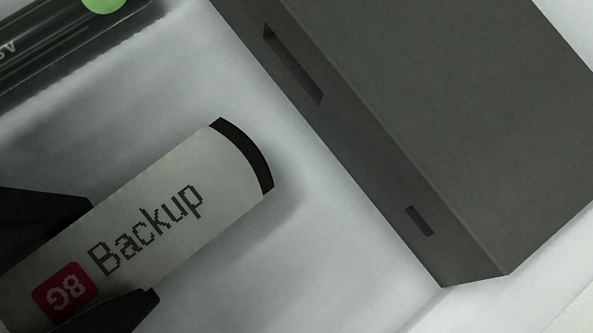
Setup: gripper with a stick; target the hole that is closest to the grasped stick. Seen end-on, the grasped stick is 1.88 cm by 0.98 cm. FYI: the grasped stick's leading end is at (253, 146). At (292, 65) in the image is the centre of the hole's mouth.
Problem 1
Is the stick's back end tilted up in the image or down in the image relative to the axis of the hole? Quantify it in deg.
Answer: down, 1°

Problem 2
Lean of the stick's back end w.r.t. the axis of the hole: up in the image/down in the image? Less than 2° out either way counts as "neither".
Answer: neither

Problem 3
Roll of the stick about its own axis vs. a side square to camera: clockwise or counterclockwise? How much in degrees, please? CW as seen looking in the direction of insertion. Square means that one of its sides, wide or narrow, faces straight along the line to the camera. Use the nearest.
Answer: clockwise, 1°

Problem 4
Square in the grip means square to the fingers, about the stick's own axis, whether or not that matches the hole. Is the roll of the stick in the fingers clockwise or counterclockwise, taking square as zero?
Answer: clockwise

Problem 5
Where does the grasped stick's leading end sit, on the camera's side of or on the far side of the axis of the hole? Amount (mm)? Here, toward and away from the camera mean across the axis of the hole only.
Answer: far side, 2.1 mm

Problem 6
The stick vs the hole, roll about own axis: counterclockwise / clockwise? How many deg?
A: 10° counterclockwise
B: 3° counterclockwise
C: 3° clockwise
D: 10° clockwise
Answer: D
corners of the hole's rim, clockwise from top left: (264, 21), (324, 94), (318, 107), (262, 37)
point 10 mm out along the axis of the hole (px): (254, 92)

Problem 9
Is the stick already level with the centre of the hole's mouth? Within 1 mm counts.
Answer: no
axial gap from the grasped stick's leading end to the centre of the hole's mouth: 16.5 mm
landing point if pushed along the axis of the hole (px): (315, 100)
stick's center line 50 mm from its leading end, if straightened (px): (45, 303)
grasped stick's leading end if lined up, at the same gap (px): (228, 111)
